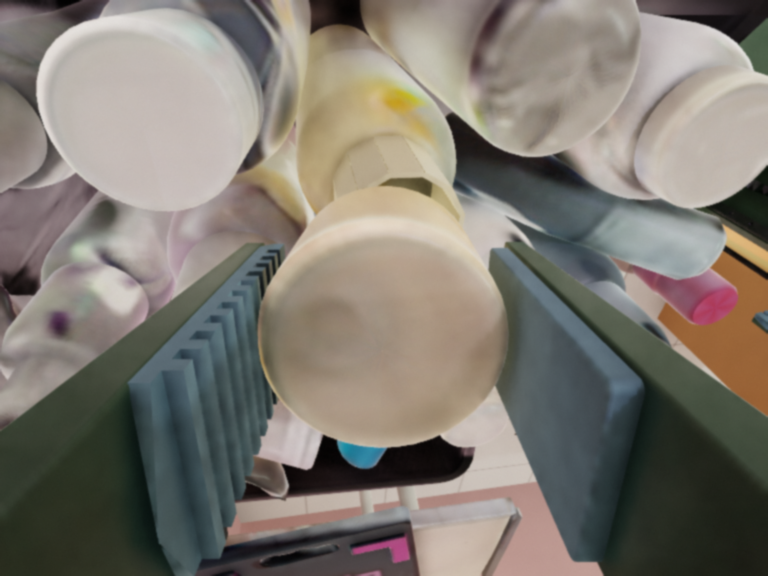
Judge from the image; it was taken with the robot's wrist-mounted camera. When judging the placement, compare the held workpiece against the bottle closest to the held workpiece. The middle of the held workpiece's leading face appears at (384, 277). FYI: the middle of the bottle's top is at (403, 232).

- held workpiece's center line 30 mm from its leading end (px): (386, 343)
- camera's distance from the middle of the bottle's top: 11.6 cm
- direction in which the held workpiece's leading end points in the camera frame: [-0.01, -0.36, 0.93]
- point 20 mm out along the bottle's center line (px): (420, 274)
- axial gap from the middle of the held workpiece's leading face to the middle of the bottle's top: 22 mm
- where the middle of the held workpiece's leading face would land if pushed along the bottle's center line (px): (370, 228)
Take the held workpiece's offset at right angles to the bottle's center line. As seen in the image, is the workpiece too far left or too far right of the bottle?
Too far left
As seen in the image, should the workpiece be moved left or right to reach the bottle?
Right
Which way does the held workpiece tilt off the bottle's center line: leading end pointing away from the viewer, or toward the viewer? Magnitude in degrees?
away, 17 degrees
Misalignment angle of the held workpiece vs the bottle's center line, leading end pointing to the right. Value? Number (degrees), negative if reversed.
4
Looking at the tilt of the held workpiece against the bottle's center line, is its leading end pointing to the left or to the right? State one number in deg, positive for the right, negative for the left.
4
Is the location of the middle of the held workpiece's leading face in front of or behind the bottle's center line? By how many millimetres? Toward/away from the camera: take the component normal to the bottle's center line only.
in front, 4 mm
